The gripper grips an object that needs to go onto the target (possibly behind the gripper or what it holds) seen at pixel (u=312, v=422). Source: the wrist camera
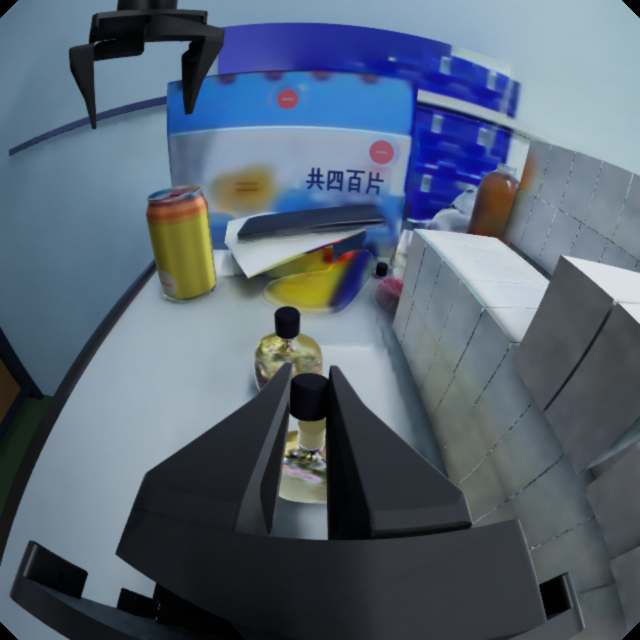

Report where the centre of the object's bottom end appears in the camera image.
(308, 412)
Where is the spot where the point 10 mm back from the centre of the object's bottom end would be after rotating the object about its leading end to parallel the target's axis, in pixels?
(309, 396)
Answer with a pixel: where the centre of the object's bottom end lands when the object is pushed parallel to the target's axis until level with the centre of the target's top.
(308, 421)
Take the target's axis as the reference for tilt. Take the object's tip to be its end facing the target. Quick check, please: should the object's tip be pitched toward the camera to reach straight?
No
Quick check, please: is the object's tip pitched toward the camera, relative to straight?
Yes
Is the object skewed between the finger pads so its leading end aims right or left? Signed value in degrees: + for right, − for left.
0
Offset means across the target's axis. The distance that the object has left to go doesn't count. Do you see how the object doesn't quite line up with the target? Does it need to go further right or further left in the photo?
It needs to go further right.
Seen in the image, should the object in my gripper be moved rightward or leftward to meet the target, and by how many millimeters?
Rightward, 1.7 mm
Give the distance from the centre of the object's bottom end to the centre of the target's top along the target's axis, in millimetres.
6.7 mm
